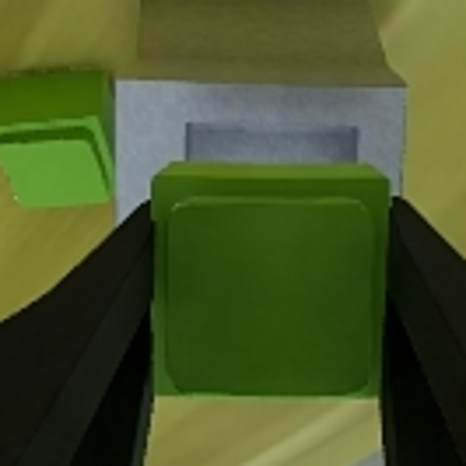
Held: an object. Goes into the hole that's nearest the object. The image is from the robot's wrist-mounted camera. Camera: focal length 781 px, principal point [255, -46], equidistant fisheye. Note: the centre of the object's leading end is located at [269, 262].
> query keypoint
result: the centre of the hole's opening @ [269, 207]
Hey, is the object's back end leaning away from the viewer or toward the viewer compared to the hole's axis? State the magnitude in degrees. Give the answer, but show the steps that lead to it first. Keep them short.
If it were straight, the object would be seen about 23° from end-on
It's seen about 13° from end-on
Its back end leans 23 - 13 = 10° toward the viewer, so its leading end points away from the viewer
So: Toward, 10°

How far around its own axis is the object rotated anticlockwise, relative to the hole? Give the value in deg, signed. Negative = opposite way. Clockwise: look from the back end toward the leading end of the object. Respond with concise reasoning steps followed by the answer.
Across its leading end, its midline runs from [168, 259] to [371, 261]
Matched to the hole, that would run from [168, 257] to [371, 263]
So it's rolled about 1° anticlockwise
So: +1
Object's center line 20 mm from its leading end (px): [269, 295]
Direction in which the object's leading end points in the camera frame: [0.02, 0.16, 0.99]
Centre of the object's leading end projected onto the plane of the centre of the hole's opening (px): [269, 198]
